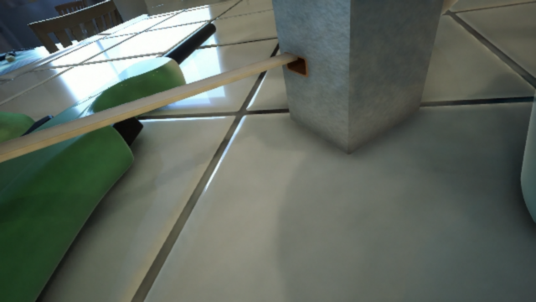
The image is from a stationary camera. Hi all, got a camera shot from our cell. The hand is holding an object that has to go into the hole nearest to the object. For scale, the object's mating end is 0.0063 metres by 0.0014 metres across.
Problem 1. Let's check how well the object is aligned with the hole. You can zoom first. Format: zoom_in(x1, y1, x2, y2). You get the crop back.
zoom_in(190, 0, 310, 120)
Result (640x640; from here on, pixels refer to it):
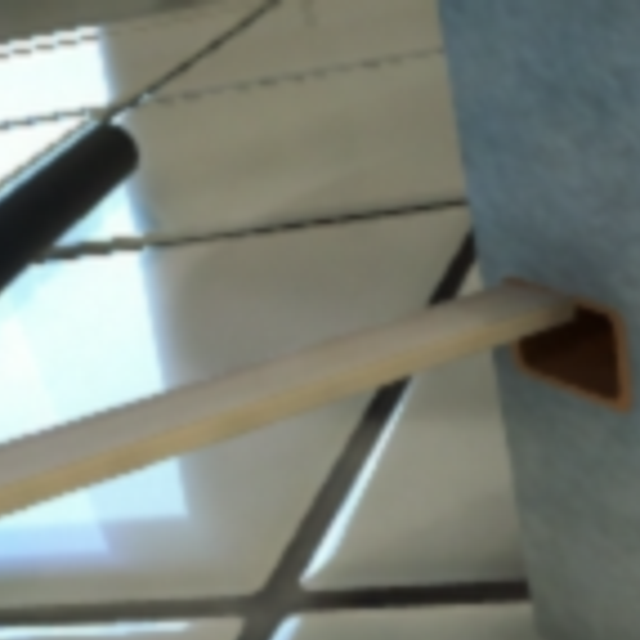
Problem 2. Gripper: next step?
Swing the object's rear end 4° toward the bottom of the picture and 9° further from the camera, pivoting on its leading end. Shift the object 3 mm toward the bottom of the picture. Then slide it straight in.
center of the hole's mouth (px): [564, 343]
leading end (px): [538, 300]
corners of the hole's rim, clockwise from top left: [510, 284], [613, 317], [622, 404], [522, 366]
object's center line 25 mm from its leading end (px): [179, 418]
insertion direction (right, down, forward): [0.83, -0.47, 0.31]
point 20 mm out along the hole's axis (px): [281, 470]
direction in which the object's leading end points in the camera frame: [0.78, -0.42, 0.46]
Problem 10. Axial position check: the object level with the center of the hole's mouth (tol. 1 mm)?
yes
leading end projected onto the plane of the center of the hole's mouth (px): [544, 298]
